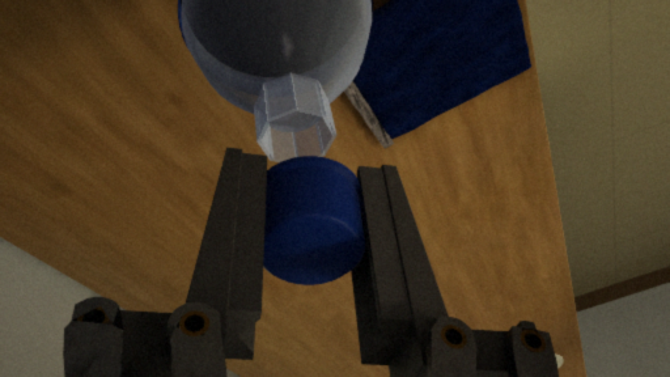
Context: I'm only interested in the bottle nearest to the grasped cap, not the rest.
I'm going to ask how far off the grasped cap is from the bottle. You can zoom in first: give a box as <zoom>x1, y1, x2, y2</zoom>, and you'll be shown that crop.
<zoom>160, 30, 390, 260</zoom>
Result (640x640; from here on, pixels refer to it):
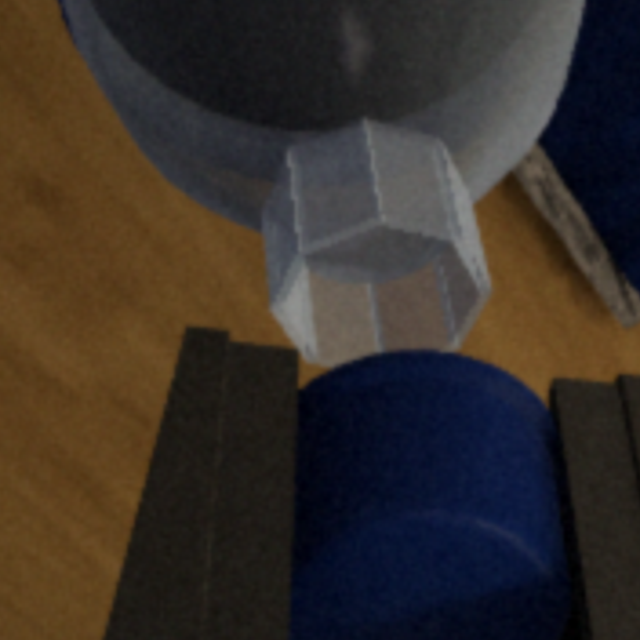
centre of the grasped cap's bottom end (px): (413, 468)
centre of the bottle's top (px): (381, 301)
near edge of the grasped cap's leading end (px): (396, 350)
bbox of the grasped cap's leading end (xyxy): [261, 349, 563, 572]
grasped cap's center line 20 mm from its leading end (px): (419, 601)
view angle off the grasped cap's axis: 43°
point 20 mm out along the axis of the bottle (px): (400, 417)
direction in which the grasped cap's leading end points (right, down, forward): [-0.07, -0.67, 0.74]
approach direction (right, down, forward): [-0.15, -0.74, 0.65]
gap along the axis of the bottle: 30 mm
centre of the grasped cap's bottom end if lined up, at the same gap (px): (410, 482)
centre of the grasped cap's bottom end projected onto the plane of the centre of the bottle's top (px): (384, 287)
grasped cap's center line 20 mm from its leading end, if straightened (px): (437, 615)
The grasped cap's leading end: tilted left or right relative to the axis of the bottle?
right
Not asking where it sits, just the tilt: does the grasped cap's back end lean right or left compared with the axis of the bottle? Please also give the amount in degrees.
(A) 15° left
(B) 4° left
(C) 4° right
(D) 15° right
B
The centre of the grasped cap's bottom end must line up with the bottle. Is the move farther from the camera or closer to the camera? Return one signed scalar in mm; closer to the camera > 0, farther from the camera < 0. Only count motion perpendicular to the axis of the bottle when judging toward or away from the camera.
-2
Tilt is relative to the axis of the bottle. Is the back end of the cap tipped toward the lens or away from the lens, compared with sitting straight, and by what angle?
Toward the lens, 7°
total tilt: 8°
